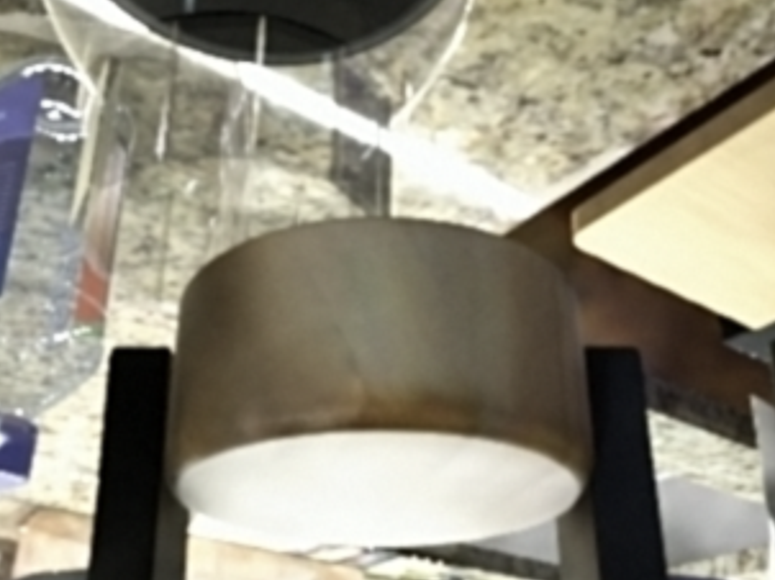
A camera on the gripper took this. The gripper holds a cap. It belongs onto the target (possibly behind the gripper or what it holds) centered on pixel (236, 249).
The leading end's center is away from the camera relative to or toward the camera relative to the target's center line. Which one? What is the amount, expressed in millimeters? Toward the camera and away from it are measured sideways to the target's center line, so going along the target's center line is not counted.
4.5 mm toward
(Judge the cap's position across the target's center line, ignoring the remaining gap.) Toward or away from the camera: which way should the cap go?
Away from the camera
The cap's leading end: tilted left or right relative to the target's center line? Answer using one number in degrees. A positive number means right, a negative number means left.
-1
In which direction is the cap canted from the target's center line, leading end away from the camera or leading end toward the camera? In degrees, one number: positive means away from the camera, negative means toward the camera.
-2
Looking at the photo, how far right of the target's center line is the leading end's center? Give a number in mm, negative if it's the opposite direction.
18.7
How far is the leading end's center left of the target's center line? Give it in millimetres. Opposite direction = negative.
-18.7
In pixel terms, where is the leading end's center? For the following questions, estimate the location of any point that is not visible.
(377, 320)
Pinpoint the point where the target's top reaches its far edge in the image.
(242, 325)
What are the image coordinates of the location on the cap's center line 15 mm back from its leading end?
(378, 433)
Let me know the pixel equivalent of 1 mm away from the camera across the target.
4.0
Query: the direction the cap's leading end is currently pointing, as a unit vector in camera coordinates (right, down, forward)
[0.01, -0.92, 0.40]
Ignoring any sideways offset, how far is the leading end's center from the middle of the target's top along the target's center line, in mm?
12.2 mm
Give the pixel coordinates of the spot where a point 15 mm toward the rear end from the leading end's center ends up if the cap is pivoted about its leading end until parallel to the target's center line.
(377, 431)
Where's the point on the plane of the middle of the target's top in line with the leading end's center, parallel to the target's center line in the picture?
(378, 238)
